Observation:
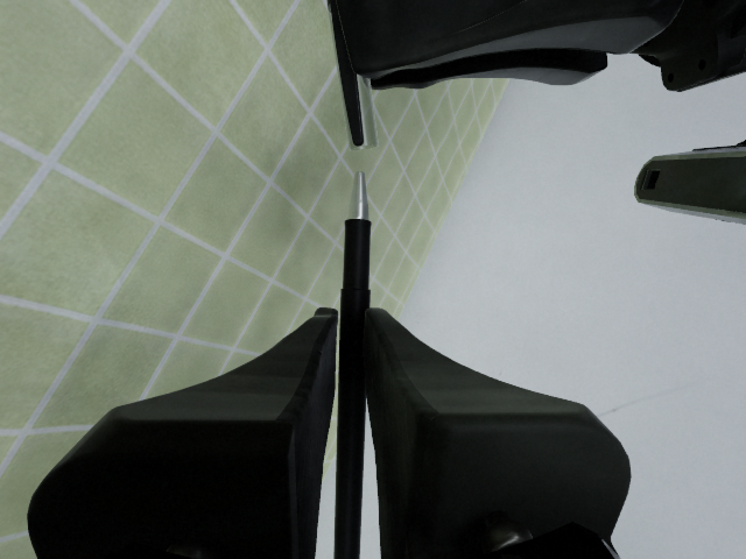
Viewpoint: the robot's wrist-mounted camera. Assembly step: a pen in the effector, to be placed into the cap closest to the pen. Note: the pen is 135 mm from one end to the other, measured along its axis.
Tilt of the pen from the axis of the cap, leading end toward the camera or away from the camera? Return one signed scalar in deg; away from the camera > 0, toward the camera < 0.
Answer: 16.3
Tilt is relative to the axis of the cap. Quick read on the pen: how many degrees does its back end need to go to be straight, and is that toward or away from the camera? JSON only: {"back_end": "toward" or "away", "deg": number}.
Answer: {"back_end": "away", "deg": 16.3}
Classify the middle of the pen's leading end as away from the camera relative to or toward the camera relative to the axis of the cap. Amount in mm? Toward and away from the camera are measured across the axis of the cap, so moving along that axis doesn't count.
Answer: Unclear from this view: somewhere between 18 mm toward and 3 mm toward. I'd look again from closer, or from another side.
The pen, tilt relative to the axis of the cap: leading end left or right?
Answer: right
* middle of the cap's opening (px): (363, 147)
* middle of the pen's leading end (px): (359, 172)
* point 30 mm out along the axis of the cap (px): (376, 238)
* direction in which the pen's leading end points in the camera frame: [0.03, -1.00, 0.01]
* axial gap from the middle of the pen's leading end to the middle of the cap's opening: 8 mm
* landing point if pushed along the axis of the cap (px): (355, 147)
